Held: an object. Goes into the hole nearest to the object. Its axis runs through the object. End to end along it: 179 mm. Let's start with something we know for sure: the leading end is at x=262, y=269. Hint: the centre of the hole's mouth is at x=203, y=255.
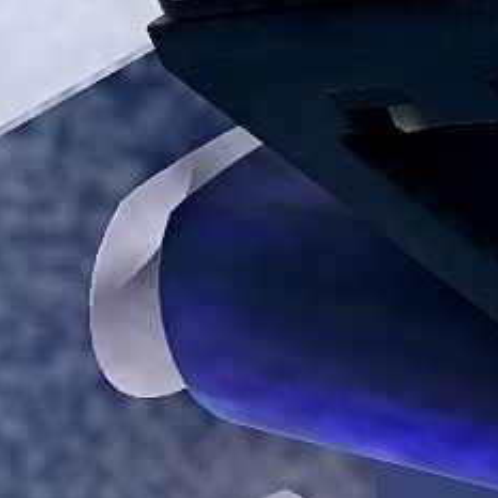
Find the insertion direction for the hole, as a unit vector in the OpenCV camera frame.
[-0.66, -0.44, 0.61]

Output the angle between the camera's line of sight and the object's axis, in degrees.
46°

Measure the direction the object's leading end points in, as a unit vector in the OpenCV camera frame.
[-0.66, -0.18, 0.73]

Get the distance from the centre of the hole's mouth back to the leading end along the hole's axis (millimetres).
6.2 mm

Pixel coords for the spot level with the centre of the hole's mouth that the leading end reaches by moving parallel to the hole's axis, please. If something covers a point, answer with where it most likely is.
x=223, y=246

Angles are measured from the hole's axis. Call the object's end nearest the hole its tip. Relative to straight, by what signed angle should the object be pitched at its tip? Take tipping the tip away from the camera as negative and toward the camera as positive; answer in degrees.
+10°

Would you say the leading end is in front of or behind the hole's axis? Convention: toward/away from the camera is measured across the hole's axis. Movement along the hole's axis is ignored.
Behind

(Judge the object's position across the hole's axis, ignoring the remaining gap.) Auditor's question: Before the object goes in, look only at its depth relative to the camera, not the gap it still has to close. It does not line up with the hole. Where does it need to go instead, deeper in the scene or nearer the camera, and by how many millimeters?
Nearer the camera, 2.3 mm

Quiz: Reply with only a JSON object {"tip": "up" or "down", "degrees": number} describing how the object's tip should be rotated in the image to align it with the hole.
{"tip": "up", "degrees": 14}

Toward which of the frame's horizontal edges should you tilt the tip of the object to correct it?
Toward the top edge
